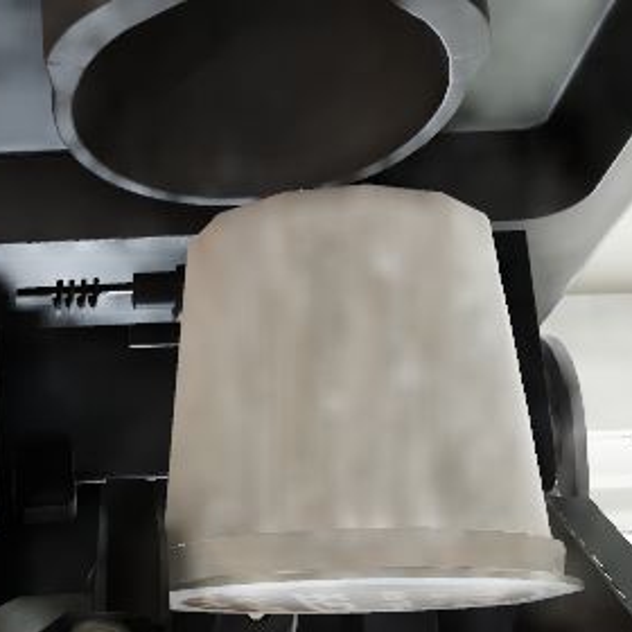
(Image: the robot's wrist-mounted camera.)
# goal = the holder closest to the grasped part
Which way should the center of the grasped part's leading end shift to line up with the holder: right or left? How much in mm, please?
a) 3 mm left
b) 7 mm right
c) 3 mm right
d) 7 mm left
d
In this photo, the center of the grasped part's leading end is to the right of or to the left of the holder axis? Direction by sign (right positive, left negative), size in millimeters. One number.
7
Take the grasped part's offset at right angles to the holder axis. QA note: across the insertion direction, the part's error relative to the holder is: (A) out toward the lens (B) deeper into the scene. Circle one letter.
B
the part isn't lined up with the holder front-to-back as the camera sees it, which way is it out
back, away from the camera
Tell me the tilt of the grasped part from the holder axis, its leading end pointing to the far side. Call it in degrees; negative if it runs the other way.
-8
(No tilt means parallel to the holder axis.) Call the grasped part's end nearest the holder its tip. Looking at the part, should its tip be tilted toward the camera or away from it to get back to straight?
away
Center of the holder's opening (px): [259, 101]
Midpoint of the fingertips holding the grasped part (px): [332, 555]
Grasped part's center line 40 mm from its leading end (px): [354, 562]
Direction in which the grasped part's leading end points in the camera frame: [-0.02, -0.98, 0.20]
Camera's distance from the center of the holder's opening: 17.2 cm
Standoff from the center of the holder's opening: 16 mm
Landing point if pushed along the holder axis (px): [321, 123]
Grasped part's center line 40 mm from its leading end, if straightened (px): [382, 552]
